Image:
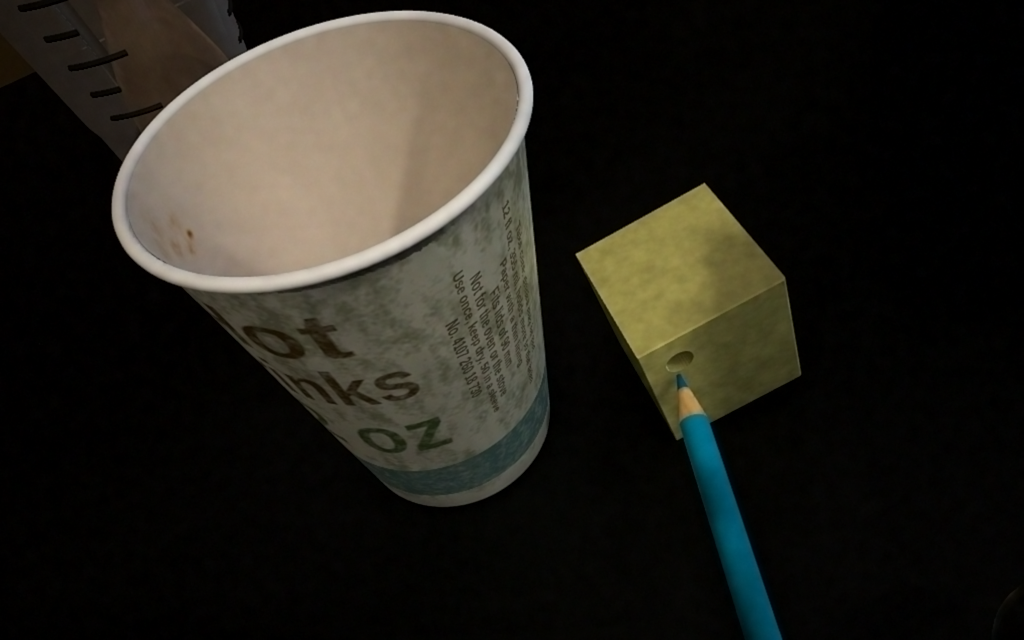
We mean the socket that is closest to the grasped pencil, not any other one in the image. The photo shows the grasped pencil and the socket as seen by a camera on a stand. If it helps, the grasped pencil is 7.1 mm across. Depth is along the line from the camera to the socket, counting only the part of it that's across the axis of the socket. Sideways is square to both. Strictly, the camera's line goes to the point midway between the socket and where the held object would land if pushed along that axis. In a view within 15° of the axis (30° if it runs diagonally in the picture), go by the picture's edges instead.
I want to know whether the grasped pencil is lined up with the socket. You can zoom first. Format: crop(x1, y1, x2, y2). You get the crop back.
crop(620, 320, 770, 470)
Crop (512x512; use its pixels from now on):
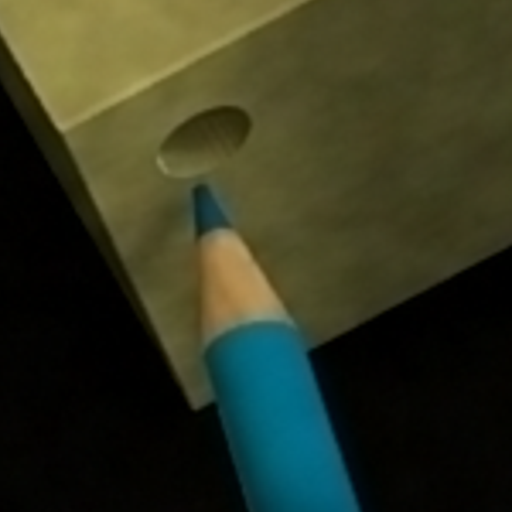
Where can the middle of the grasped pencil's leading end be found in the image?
(199, 185)
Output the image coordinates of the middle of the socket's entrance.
(204, 142)
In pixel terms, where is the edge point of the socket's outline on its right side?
(249, 115)
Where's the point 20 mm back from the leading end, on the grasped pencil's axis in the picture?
(272, 411)
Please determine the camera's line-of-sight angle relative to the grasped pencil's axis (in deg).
57°
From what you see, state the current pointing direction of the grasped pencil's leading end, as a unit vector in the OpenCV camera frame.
[-0.11, -0.76, 0.64]
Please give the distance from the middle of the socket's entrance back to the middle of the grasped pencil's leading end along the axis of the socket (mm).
1 mm
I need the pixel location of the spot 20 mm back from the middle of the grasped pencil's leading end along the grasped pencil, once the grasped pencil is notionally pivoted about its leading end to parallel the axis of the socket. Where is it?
(330, 392)
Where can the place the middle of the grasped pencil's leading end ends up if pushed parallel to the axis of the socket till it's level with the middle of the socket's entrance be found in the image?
(195, 177)
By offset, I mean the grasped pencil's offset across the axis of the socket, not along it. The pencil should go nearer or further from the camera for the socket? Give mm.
Nearer, 4 mm.
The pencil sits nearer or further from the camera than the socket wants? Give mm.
Further, 4 mm.
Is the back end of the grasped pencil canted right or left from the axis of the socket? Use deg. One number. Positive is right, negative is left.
-12
